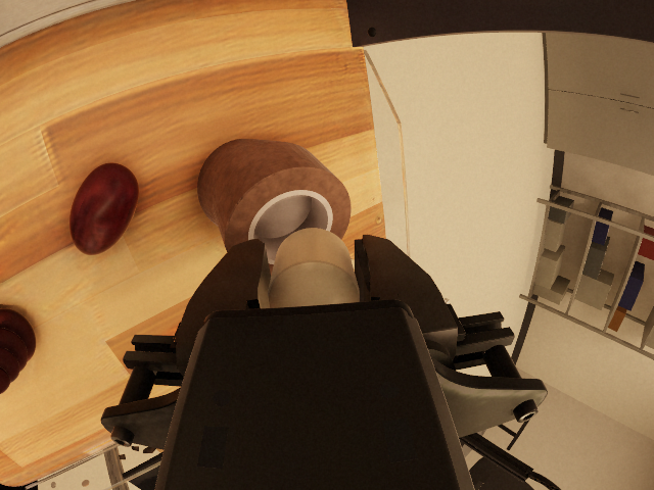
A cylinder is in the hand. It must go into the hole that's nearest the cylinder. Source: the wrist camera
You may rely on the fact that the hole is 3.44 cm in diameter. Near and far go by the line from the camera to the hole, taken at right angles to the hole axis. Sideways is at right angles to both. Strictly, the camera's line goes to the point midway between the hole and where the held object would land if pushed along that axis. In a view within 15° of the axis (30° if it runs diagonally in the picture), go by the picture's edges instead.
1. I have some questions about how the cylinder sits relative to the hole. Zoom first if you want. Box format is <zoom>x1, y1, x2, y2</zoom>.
<zoom>200, 140, 410, 350</zoom>
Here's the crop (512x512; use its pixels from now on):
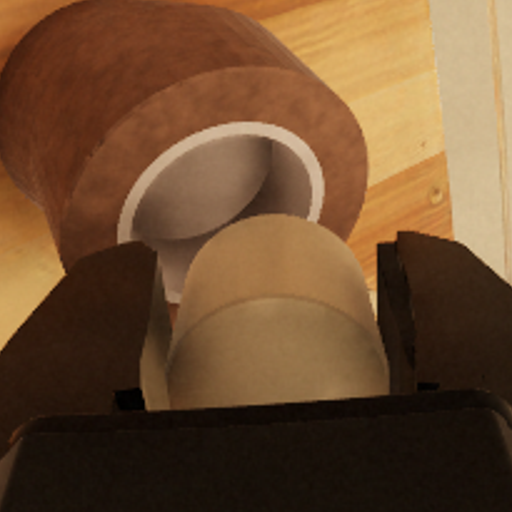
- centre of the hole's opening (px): (224, 219)
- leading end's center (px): (275, 298)
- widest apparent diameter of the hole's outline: 195 px
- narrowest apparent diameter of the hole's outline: 143 px
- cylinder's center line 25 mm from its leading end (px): (276, 379)
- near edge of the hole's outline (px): (182, 154)
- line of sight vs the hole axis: 42 degrees
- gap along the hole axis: 21 mm
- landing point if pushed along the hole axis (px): (225, 221)
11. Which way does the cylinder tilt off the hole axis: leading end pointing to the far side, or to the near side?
far side
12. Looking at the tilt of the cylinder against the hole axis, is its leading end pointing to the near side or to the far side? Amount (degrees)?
far side, 28 degrees
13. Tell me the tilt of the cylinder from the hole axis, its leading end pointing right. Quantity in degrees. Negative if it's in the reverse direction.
13
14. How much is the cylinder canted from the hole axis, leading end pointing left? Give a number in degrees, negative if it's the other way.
-13
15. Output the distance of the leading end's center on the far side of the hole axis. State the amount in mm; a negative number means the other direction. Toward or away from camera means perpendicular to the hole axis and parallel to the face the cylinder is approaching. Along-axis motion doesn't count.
1
